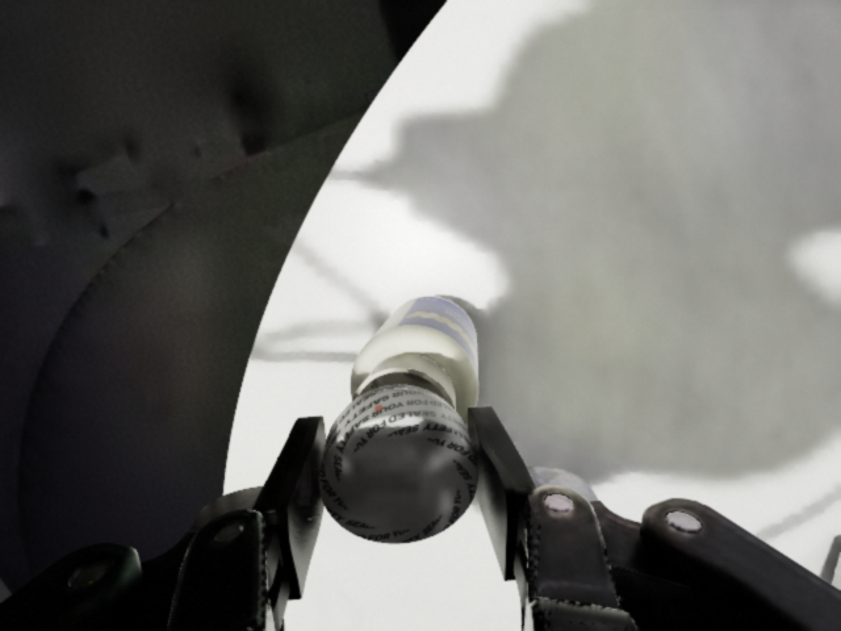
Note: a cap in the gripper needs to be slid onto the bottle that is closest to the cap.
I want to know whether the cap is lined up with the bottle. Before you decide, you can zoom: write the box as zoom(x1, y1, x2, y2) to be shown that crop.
zoom(300, 330, 500, 530)
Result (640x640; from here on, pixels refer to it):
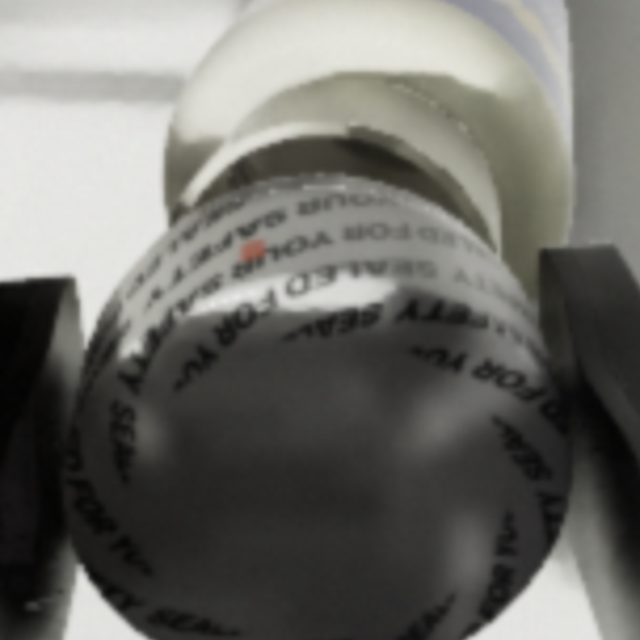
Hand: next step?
Tilt the cap's rear end 12.6° left and 2.7° to the near side, pivoting on its leading end. Shift the cap 0.0009 m left and 0.0028 m to the near side. Then guide it straight on.
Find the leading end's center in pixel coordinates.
(316, 354)
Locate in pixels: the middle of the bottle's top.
(329, 285)
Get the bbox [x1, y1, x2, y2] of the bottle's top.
[161, 122, 503, 438]
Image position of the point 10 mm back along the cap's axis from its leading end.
(318, 431)
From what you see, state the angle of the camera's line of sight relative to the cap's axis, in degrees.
37.3
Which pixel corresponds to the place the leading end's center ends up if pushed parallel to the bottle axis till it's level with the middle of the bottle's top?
(330, 313)
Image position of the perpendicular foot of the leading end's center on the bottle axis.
(315, 324)
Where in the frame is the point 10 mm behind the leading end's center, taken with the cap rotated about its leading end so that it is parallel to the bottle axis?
(294, 419)
